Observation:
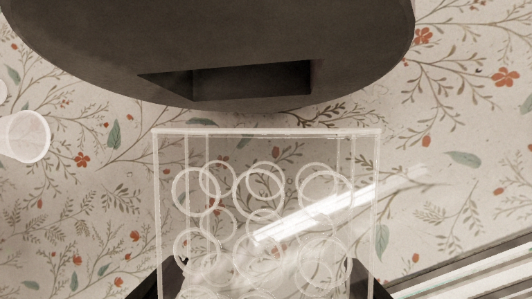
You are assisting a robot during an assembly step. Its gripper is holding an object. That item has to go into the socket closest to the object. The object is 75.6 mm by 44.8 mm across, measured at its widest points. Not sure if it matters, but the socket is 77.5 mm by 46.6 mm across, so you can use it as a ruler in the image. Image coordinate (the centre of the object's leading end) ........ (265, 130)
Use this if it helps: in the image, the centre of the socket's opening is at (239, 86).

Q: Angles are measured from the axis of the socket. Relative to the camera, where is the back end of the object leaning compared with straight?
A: Away from the camera
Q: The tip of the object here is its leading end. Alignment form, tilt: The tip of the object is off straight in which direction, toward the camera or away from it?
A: The tip is off straight by 3.1° toward the camera.
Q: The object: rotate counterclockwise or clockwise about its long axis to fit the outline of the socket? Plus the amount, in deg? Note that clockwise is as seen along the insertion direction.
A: Counterclockwise, 0.8°
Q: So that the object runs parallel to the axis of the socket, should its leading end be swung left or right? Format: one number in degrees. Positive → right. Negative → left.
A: -1.7
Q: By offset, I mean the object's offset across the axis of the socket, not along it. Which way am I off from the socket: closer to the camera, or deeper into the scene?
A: Closer to the camera.
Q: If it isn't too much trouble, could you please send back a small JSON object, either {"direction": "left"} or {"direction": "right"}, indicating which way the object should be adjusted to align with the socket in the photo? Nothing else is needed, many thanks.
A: {"direction": "left"}
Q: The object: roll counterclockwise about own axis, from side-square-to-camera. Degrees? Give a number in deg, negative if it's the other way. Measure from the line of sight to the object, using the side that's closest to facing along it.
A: +6.6
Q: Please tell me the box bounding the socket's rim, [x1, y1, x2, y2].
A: [135, 58, 325, 101]
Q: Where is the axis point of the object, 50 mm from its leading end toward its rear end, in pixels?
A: (265, 239)
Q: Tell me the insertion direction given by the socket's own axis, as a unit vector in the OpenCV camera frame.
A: [-0.03, -1.00, -0.01]
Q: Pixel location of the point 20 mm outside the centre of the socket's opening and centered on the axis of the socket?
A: (240, 124)
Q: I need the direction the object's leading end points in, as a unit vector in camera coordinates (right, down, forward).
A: [0.01, -1.00, -0.06]
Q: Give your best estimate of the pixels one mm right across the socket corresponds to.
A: 1.9
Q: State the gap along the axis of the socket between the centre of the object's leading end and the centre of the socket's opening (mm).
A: 24.7 mm
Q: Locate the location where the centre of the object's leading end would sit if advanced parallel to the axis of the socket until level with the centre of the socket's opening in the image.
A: (264, 74)
